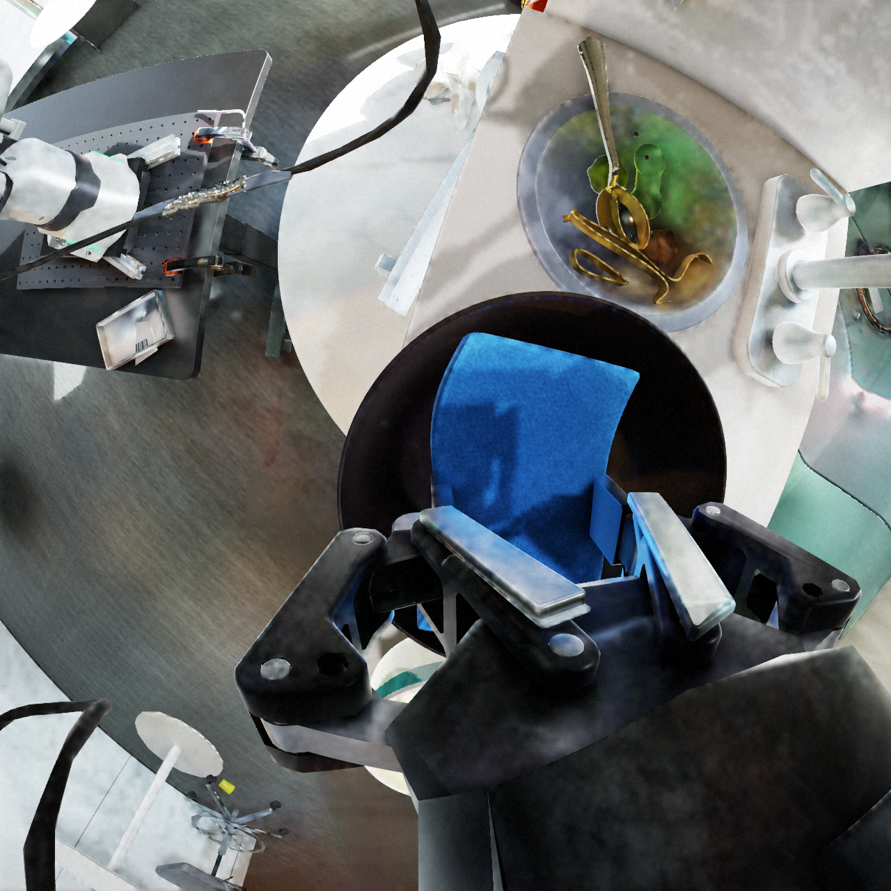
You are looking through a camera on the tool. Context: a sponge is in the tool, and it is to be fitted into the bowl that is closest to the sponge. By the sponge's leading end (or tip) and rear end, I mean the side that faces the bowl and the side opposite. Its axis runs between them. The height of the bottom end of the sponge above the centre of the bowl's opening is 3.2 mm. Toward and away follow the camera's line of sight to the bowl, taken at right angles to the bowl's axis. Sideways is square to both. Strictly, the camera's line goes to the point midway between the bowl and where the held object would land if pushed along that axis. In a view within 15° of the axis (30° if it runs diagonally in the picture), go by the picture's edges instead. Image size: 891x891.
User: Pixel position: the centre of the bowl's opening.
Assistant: (550,510)
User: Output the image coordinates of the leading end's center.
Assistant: (516,494)
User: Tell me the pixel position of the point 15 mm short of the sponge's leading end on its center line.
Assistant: (525,507)
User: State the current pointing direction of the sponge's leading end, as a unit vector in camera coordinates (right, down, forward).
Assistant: [-0.07, -0.21, 0.98]
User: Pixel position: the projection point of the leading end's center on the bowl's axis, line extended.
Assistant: (552,513)
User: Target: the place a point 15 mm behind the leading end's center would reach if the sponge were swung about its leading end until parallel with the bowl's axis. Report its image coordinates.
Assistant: (523,508)
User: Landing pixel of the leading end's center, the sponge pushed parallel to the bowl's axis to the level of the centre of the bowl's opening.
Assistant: (514,491)
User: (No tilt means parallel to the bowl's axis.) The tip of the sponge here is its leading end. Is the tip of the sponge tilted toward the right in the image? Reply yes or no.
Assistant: no
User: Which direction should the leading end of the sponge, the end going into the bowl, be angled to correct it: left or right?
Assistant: right
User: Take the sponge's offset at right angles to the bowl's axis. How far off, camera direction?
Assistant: 15.2 mm too close to the camera.
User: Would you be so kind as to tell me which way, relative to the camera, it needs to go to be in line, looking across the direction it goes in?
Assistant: Away from the camera
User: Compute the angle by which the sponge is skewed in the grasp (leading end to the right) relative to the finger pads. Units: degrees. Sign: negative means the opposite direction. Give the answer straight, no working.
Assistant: 0
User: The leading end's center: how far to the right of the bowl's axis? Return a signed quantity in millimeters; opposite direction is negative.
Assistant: -8.5
